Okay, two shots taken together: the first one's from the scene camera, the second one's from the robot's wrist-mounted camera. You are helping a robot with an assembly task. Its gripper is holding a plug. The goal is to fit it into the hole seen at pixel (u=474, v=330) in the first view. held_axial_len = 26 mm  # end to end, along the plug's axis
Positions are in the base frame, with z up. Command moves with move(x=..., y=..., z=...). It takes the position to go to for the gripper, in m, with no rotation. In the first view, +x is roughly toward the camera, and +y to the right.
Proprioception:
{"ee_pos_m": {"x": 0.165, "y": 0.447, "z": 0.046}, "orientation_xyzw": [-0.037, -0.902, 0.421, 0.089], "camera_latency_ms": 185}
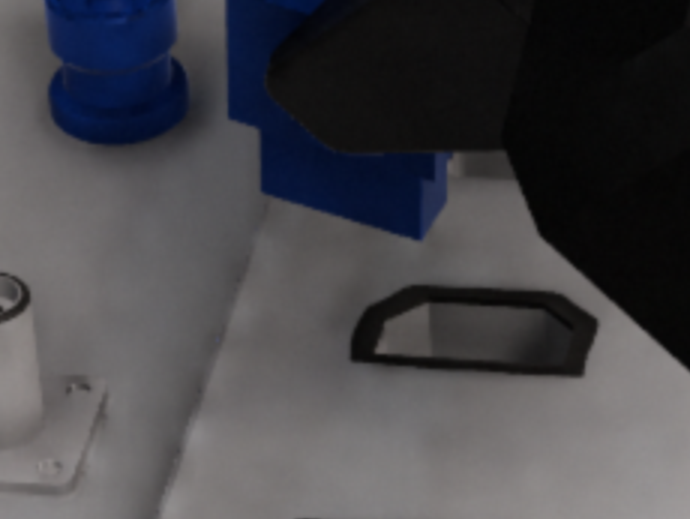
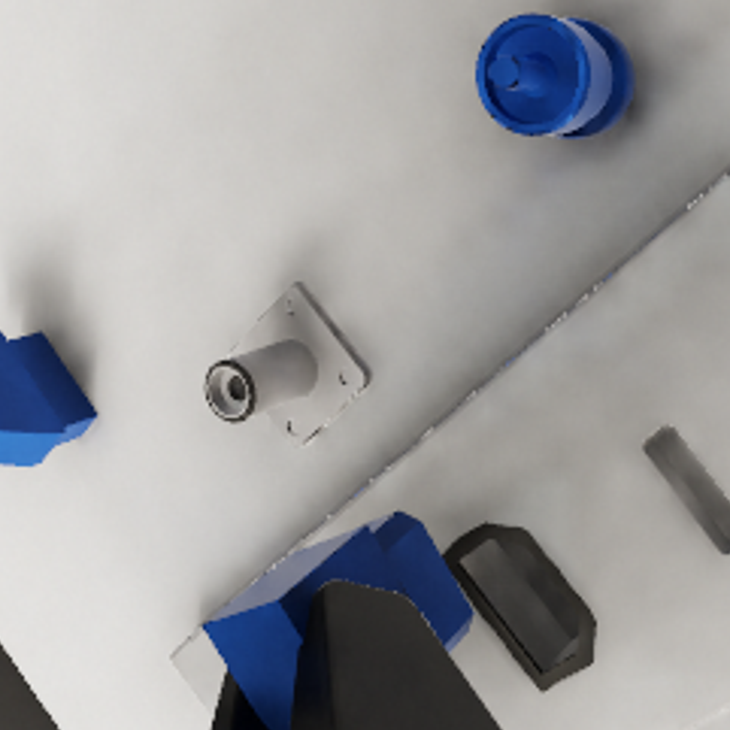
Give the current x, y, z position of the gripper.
{"x": 0.165, "y": 0.447, "z": 0.046}

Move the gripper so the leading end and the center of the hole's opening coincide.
move(x=0.167, y=0.457, z=0.031)

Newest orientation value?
[-0.037, -0.902, 0.421, 0.089]
